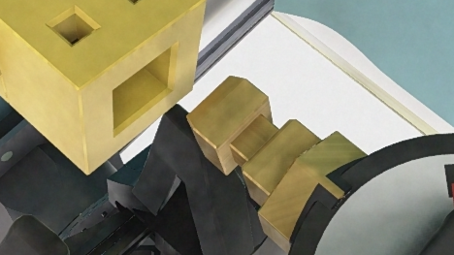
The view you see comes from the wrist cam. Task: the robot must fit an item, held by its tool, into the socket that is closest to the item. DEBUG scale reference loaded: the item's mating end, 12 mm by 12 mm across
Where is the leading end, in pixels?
[212, 108]

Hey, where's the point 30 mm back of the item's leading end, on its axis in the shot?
[348, 223]

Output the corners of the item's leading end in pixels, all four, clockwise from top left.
[182, 116], [231, 70], [239, 101], [195, 143]

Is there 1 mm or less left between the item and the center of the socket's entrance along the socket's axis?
No

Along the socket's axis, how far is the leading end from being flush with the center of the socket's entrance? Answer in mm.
9 mm

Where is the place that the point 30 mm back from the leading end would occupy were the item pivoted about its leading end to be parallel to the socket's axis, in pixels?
[351, 224]

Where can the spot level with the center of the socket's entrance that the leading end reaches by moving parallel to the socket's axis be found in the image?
[173, 75]

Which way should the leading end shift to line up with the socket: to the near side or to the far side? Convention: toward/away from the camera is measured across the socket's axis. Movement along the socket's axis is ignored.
Near side

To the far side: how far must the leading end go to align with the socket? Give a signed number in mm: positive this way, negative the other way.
-5

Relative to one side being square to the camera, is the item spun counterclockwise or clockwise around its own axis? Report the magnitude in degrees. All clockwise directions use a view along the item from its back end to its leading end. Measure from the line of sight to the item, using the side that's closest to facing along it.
Clockwise, 14°

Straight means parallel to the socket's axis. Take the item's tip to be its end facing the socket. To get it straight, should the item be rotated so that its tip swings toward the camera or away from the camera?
Toward the camera

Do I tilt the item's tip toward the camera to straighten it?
Yes.

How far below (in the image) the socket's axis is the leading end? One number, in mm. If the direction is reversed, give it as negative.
-5

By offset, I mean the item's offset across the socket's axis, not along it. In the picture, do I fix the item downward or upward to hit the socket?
Fix it downward in the picture.

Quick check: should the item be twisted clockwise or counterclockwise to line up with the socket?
clockwise
